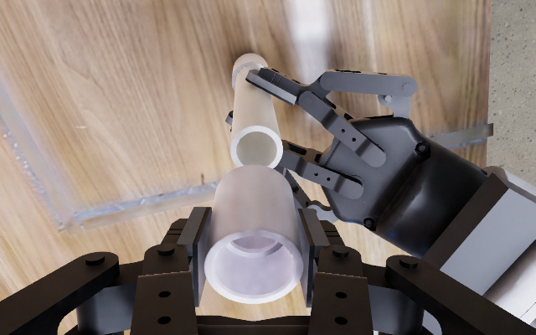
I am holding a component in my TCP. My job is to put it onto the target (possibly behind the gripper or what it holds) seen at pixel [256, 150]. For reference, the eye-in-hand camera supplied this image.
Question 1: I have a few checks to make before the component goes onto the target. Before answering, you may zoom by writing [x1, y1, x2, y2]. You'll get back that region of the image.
[110, 75, 370, 335]
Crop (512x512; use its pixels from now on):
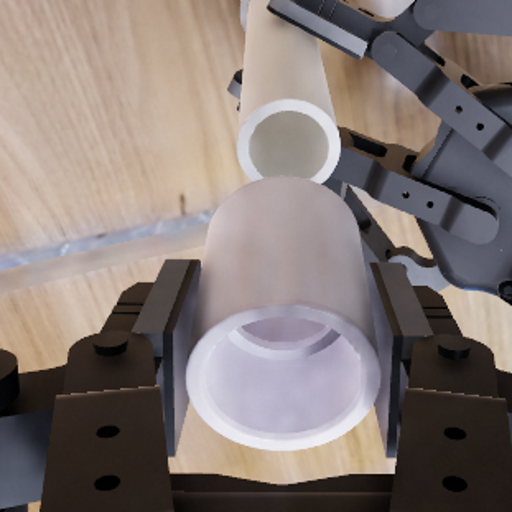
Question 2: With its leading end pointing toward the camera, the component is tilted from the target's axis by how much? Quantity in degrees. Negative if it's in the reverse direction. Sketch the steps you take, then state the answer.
If it were straight, the component would be seen about 31° from end-on
It's seen about 33° from end-on
Its back end leans 33 - 31 = 2° away from the camera, so its leading end points toward the camera
Answer: 2
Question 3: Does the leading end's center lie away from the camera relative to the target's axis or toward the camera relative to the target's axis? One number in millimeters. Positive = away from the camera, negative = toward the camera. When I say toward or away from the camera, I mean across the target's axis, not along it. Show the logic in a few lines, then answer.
Leading end at [283, 242], target at [288, 149]
Gap along the axis ≈ 33.8 mm
Pushed straight on, it lands at [281, 176]
Its miss has a component of 26.5 px away from the camera
Scale that way ≈ 3.51 px/mm
Offset = 26.5 / 3.51 = 7.5 mm
Answer: 7.5
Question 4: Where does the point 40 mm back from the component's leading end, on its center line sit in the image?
[283, 367]
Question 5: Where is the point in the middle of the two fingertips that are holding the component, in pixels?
[283, 316]
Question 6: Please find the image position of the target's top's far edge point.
[290, 195]
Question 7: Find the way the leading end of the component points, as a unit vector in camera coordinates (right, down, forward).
[-0.03, -0.48, 0.87]
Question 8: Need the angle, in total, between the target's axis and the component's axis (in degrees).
3 degrees
